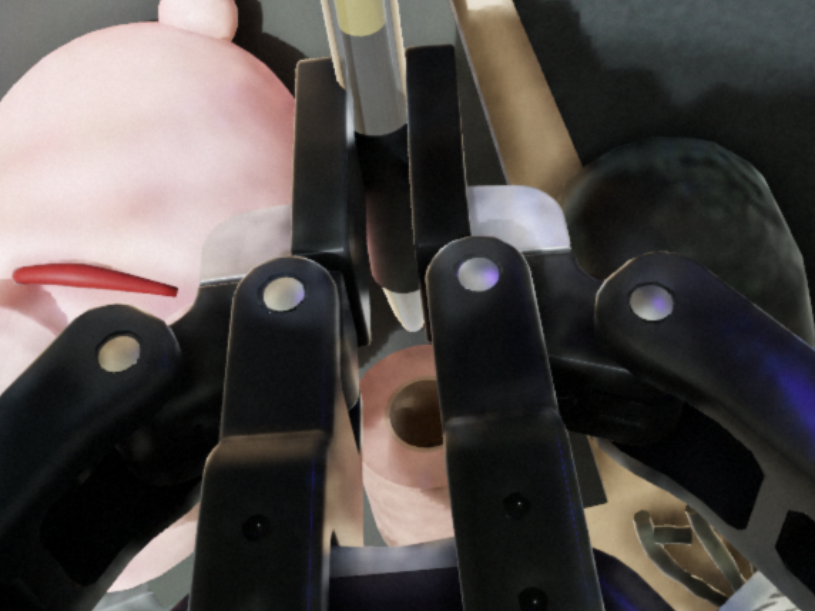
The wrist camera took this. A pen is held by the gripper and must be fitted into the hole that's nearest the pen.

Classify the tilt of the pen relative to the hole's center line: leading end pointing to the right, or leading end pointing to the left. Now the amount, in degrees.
Left, 1°
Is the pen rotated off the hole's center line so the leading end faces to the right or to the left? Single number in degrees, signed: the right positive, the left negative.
-1
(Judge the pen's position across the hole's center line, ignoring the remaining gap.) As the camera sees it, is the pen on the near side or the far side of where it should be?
the far side
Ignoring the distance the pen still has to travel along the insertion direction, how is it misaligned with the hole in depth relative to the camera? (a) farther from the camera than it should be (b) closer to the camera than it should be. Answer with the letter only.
a
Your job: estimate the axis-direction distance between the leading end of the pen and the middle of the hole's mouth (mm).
30.8 mm
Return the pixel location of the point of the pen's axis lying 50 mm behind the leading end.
[385, 136]
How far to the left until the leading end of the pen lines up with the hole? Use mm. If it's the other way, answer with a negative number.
0.6
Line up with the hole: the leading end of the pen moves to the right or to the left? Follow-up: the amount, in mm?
Left, 0.6 mm
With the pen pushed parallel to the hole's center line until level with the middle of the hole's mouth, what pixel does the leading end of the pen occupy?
[428, 405]
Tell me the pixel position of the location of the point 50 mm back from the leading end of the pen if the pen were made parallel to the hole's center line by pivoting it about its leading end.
[377, 137]
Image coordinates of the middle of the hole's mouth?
[427, 413]
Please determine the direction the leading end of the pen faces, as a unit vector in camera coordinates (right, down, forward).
[0.08, 0.63, 0.77]
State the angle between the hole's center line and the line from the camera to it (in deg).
29°
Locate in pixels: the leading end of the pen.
[413, 323]
